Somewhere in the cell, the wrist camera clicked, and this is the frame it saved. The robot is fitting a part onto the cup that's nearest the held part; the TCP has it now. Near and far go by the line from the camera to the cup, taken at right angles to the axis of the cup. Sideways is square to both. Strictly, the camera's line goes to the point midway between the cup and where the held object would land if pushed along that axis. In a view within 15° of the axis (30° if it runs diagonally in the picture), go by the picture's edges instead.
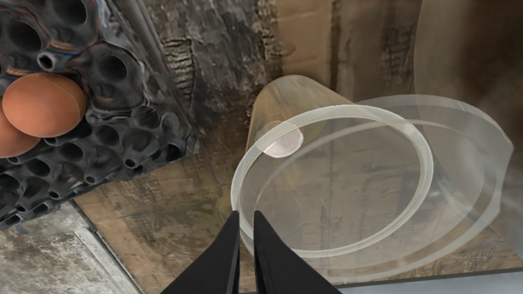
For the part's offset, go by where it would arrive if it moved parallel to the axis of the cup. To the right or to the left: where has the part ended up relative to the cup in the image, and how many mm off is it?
To the right, 11.0 mm

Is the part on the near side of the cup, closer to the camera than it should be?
Yes

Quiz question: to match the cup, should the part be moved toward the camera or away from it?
Away from it

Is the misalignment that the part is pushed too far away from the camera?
No

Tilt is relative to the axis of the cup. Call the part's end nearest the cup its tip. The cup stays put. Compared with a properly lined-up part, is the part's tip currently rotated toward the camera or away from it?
The tip is rotated 3° toward the camera.

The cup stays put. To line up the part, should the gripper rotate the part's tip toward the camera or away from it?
Rotate the tip 3° away from the camera.

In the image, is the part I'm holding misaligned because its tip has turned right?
Yes
